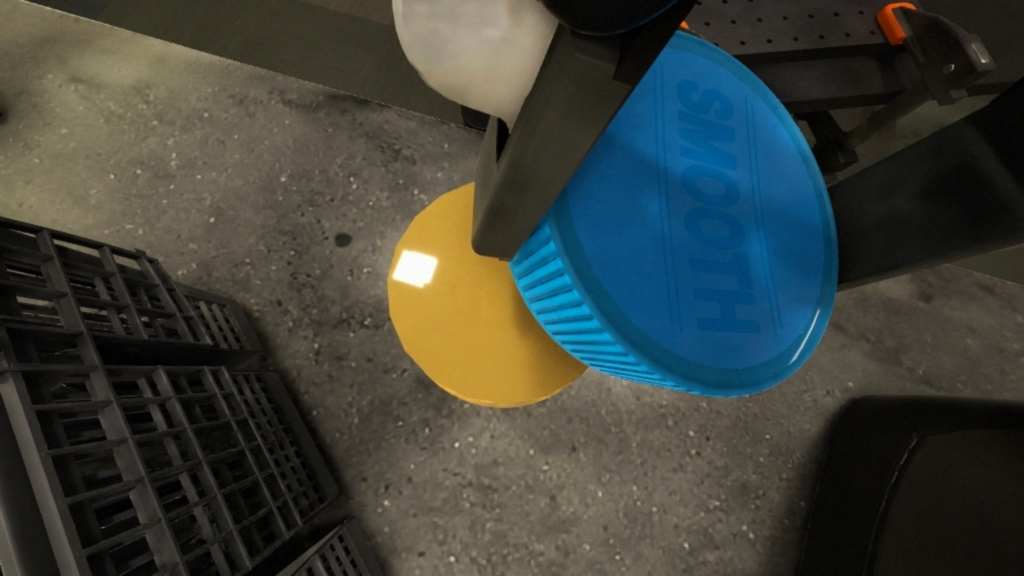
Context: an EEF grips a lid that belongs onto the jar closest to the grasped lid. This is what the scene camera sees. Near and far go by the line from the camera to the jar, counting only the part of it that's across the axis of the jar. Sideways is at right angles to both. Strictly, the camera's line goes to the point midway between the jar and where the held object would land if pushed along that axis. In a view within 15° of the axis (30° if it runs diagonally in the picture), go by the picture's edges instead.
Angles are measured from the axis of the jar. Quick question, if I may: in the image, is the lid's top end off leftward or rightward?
It is off 16° rightward.
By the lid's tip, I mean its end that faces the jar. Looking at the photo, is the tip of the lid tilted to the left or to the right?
To the left.
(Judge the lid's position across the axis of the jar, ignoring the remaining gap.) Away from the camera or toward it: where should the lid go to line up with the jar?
Toward it
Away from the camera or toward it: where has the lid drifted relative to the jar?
Away from it
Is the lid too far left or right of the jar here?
right
